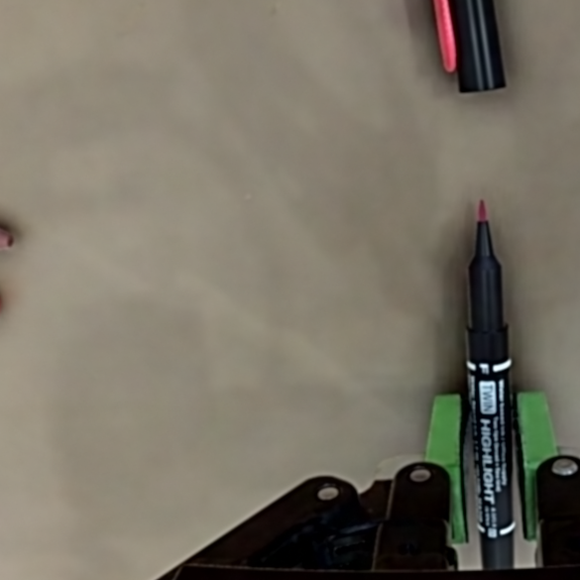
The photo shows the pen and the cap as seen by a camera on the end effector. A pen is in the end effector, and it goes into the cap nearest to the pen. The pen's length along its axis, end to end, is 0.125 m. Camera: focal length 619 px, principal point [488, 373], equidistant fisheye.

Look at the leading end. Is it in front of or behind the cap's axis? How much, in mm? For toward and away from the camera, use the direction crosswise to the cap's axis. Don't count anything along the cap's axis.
Can't tell exactly from this view: probably between 6 mm in front and 9 mm behind. I'd look again from closer, or from another side.
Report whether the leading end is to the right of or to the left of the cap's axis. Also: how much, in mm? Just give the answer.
4 mm left
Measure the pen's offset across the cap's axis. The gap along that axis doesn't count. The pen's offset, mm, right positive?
-4 mm
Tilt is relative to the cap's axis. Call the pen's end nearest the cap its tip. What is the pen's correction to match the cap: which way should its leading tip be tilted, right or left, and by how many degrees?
Left, 5 degrees
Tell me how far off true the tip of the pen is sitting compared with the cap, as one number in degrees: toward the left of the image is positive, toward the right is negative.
-5°
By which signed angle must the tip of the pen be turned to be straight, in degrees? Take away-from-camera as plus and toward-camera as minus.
-7°
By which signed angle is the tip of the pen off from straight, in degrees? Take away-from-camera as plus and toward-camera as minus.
+7°
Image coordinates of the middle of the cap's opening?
[482, 90]
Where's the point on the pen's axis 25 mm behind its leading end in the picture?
[486, 300]
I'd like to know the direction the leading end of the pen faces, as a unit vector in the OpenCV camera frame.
[-0.04, -0.92, -0.38]
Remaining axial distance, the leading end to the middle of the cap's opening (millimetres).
26 mm
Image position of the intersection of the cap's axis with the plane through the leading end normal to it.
[497, 199]
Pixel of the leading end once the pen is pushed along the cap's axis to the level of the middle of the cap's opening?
[466, 91]
